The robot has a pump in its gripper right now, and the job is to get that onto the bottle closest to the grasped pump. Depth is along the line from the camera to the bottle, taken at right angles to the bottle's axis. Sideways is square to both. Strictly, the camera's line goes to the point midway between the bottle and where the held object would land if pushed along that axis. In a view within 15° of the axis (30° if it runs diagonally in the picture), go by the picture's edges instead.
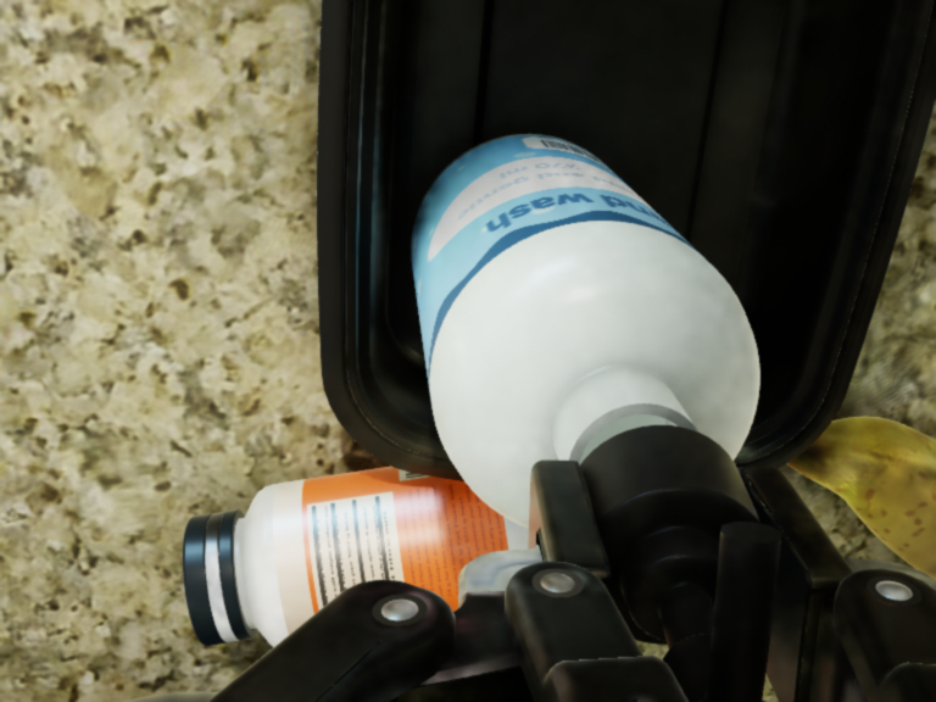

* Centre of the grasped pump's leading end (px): (654, 498)
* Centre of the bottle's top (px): (637, 468)
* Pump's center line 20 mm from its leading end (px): (676, 576)
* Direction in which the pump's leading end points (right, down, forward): [0.00, -0.42, 0.91]
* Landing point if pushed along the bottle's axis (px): (637, 466)
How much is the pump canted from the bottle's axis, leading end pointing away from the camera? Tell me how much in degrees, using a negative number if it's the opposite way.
-2
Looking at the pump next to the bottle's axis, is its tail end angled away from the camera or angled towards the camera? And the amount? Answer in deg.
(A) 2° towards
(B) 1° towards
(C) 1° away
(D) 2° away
D
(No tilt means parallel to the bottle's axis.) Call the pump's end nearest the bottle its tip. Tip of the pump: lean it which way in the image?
Left
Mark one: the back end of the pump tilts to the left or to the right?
left
